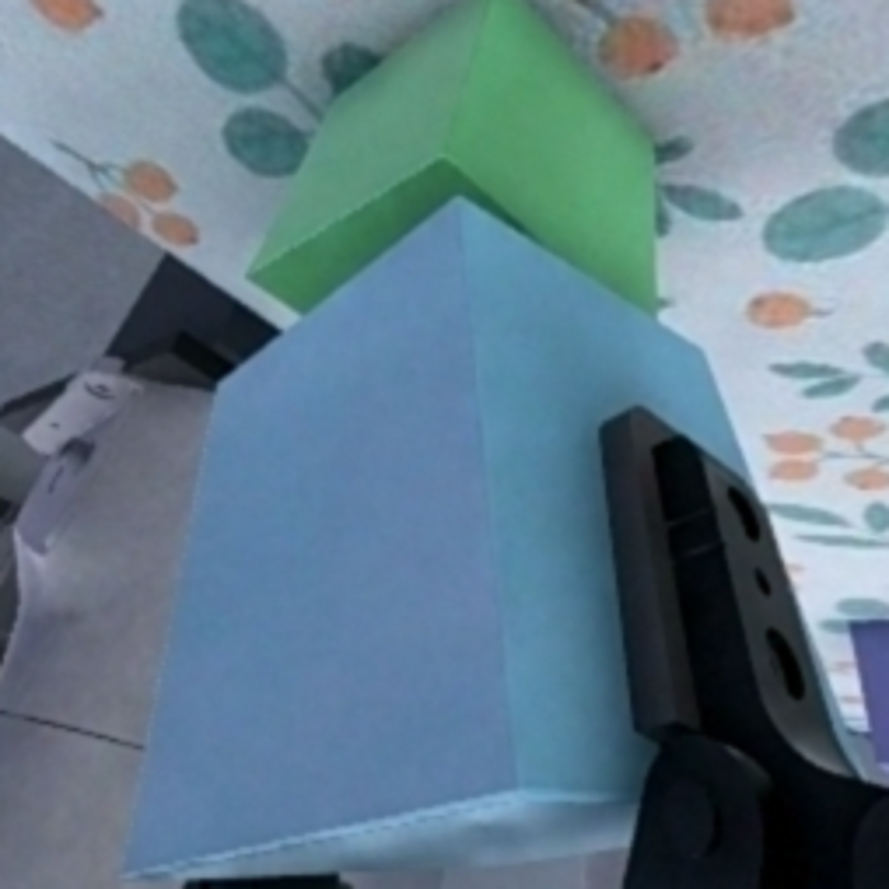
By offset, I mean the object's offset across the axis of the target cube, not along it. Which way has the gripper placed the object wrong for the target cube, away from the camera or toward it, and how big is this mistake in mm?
Toward the camera, 11 mm.
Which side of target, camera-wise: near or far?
Near.
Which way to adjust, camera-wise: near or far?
Far.
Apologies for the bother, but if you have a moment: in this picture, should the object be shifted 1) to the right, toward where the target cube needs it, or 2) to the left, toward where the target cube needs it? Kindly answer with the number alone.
2
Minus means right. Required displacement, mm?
7 mm
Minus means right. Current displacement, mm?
-7 mm
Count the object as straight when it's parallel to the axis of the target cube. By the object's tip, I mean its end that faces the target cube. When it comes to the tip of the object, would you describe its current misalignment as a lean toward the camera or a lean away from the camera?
Away
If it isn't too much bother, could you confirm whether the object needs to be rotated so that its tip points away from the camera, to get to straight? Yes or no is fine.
No
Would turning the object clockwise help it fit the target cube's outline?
Yes.
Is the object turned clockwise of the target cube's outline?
No.
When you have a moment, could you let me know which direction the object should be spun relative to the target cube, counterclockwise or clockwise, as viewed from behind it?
Clockwise
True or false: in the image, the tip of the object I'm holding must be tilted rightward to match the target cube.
True
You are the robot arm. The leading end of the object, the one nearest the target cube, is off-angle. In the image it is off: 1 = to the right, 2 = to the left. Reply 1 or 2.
2
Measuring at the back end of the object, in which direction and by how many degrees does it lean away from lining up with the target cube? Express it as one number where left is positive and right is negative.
-14.0°
